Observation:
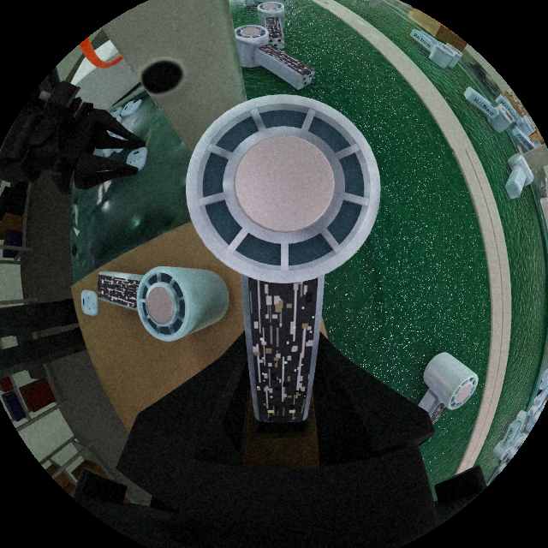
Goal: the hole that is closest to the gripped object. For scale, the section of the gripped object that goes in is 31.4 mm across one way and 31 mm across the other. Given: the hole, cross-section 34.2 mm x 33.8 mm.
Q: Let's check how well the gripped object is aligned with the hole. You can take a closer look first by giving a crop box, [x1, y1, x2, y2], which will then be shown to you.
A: [140, 190, 440, 490]
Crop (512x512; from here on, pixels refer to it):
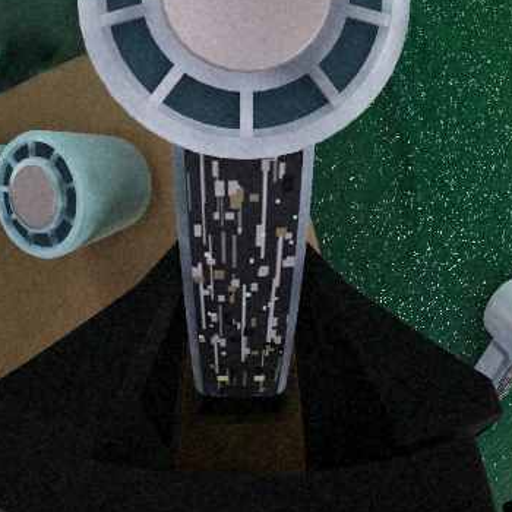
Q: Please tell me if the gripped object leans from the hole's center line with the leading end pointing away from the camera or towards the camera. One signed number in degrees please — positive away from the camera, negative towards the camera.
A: -2.9
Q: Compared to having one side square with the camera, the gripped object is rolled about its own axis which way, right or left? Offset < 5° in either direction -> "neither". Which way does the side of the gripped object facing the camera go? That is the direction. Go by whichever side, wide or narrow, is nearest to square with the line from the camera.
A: neither
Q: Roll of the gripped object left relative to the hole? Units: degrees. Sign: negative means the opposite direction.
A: 0.7
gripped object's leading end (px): (240, 363)
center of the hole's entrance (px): (240, 378)
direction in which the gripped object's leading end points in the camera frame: [0.01, 0.96, 0.29]
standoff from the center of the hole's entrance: 11 mm
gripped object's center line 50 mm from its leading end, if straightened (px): (240, 261)
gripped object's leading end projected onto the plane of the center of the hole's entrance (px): (240, 378)
